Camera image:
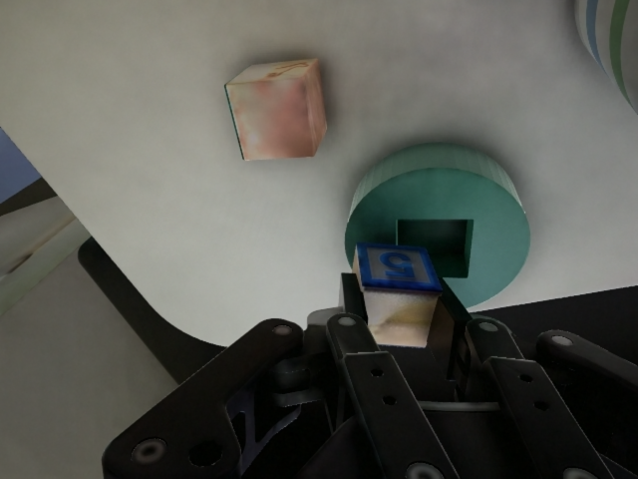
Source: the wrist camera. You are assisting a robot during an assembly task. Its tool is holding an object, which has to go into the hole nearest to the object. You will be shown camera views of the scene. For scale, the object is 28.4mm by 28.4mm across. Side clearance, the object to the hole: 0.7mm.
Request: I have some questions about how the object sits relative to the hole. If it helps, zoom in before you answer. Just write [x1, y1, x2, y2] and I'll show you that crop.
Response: [230, 110, 550, 430]
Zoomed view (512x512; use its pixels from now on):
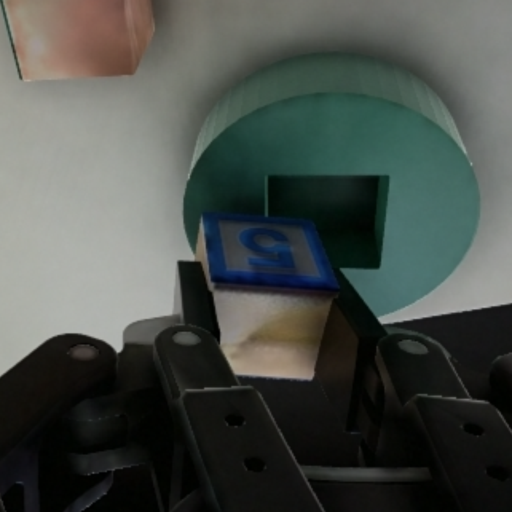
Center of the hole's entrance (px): [324, 223]
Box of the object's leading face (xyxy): [187, 210, 313, 305]
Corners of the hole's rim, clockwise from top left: [264, 175], [390, 174], [380, 269], [266, 266]
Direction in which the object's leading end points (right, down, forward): [0.01, -0.52, 0.86]
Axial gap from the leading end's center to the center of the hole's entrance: 6.6 mm
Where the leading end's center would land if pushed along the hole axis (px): [249, 244]
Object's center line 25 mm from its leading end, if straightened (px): [241, 328]
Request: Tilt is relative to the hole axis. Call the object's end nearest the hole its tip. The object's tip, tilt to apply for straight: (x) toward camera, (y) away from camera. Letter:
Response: x
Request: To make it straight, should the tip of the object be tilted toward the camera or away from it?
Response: The tip should be tilted 3.7° toward the camera.
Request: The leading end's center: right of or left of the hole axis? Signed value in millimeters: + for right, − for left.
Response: -19.2
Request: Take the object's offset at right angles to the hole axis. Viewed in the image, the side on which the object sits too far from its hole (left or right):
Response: Left
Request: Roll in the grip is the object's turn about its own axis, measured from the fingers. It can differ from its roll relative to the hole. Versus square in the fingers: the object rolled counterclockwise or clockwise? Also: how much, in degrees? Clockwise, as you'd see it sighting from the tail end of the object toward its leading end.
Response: Clockwise, 2.2°
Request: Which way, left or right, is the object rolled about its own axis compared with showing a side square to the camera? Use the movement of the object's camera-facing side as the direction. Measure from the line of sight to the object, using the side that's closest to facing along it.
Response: Right
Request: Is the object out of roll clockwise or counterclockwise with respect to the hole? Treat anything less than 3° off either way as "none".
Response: Clockwise
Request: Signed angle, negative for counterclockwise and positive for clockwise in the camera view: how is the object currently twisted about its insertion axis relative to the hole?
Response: 11.6°
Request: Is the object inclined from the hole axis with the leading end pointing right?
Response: No
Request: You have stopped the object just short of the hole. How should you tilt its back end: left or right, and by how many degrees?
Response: Left, 10.8°
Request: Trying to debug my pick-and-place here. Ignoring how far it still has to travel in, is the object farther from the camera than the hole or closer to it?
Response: Farther
